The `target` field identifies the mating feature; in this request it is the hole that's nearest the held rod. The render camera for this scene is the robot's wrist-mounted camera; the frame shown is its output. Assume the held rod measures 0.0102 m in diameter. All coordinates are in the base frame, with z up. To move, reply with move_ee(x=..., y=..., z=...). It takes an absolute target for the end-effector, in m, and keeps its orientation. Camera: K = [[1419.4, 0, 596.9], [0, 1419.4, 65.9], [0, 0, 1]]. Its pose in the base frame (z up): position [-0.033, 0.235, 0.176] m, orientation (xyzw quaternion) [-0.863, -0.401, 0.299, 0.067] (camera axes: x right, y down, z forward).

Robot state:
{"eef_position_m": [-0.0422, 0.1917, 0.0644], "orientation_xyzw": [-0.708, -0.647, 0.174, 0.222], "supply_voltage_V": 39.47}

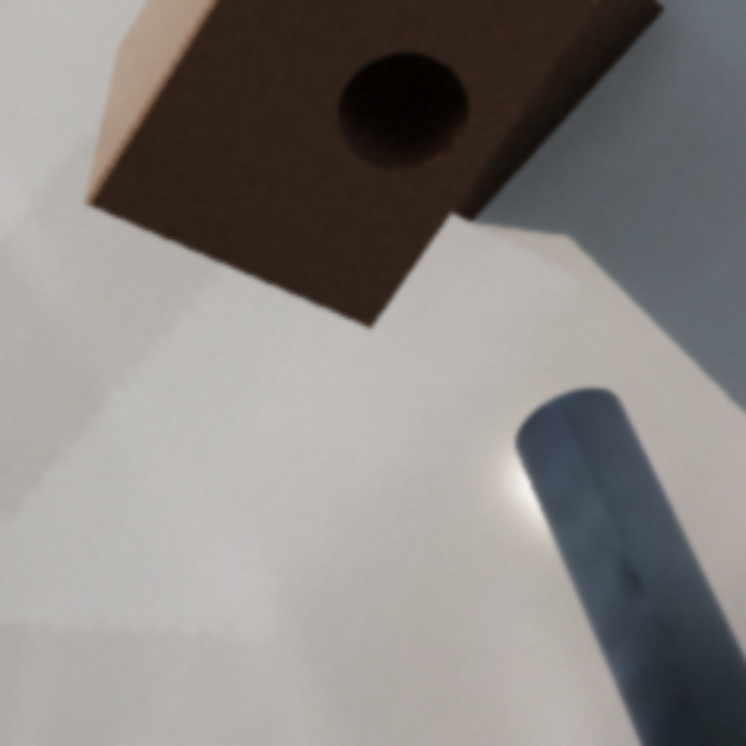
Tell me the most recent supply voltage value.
39.47 V
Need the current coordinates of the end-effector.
[-0.0422, 0.1917, 0.0644]
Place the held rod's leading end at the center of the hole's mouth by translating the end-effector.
move_ee(x=-0.0701, y=0.1981, z=0.0766)
